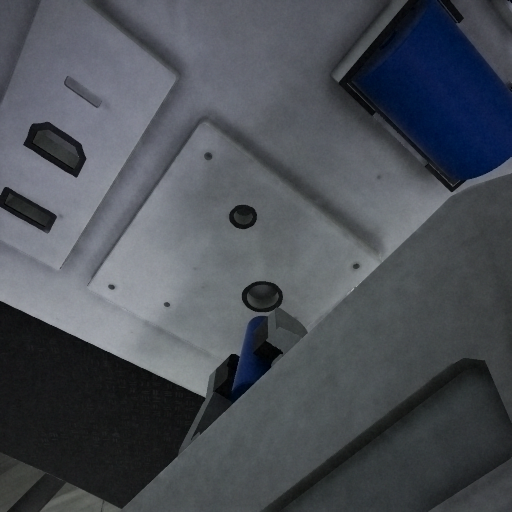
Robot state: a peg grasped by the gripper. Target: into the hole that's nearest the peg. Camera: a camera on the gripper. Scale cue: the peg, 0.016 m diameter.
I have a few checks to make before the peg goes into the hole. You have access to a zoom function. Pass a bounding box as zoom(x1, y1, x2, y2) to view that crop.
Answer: zoom(170, 230, 360, 420)
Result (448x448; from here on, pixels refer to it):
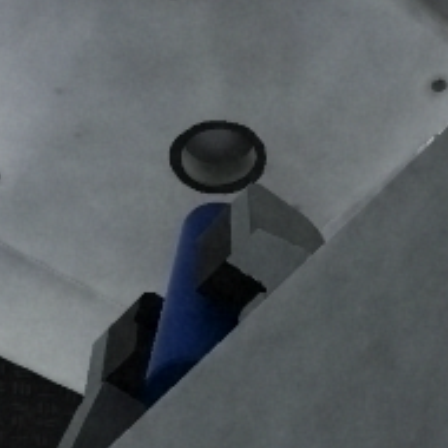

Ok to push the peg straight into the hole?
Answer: No. Tilt the peg's back end 5 degrees right and 15 degrees away from the camera, pivoting on its leading end. Then slide it straight in.
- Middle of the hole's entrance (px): (218, 158)
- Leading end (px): (219, 235)
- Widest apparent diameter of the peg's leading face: 79 px
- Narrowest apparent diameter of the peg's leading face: 68 px
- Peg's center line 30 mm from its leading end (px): (206, 325)
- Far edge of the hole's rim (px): (218, 187)
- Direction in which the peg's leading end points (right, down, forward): [0.10, -0.33, 0.94]
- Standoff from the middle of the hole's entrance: 24.1 mm
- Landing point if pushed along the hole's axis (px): (219, 158)
